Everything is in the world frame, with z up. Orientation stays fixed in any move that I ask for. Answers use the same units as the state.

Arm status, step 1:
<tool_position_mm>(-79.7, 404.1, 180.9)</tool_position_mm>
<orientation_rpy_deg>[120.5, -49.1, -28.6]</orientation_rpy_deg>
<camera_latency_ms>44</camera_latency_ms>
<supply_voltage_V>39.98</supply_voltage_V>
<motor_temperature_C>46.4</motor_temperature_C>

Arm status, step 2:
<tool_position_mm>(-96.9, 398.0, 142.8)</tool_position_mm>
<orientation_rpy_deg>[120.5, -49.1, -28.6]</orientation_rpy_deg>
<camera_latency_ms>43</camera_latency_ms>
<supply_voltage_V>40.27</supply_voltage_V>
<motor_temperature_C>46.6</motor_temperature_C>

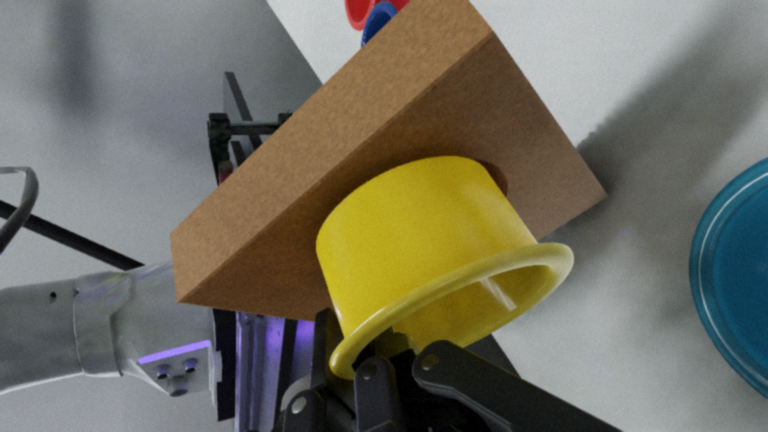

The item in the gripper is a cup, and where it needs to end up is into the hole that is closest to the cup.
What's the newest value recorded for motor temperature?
46.6 C

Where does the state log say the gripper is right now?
(-96.9, 398.0, 142.8)
